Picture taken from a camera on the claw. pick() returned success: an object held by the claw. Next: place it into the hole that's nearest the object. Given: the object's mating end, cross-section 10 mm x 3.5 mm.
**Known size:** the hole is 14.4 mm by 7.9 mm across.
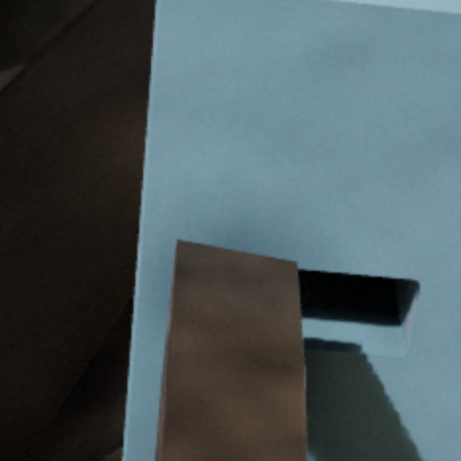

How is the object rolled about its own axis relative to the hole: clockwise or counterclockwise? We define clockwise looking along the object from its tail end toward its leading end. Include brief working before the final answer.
Across its leading end, its midline runs from (176, 242) to (296, 264)
Matched to the hole, that would run from (175, 248) to (297, 259)
So it's rolled about 6° clockwise
So: Clockwise

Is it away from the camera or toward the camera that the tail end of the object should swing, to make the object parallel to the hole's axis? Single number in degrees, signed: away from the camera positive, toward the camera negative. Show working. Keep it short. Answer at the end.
Leading end at (236, 253)
20 mm back along its center line: (232, 402)
If it were straight, that would be at (234, 384)
The difference has a component of 19.1 px away from the camera
At about 12.07 px/mm, that's 19.1 / 12.07 = 1.6 mm
Its tail end leans asin(1.6 / 20) = 5° that way, so its leading end points toward the camera
So: -5

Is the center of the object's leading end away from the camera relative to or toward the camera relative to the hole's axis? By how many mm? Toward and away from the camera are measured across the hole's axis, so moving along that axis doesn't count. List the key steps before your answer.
Leading end at (236, 253), hole at (334, 312)
Gap along the axis ≈ 6.9 mm
Pushed straight in, it lands at (237, 216)
Its miss has a component of 99.7 px toward the camera
Scale that way ≈ 10.21 px/mm
Offset = 99.7 / 10.21 = 9.8 mm
So: Toward, 9.8 mm

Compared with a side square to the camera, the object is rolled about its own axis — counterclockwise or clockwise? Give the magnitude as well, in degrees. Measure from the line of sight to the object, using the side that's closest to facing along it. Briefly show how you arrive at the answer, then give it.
Across its leading end, its midline runs from (176, 242) to (296, 264)
Square to the camera, that would run from (175, 251) to (297, 255)
So it's rolled about 10° clockwise
So: Clockwise, 10 deg

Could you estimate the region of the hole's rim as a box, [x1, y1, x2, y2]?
[248, 265, 421, 357]

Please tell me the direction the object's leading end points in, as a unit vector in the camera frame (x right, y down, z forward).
[0.00, -0.57, 0.82]
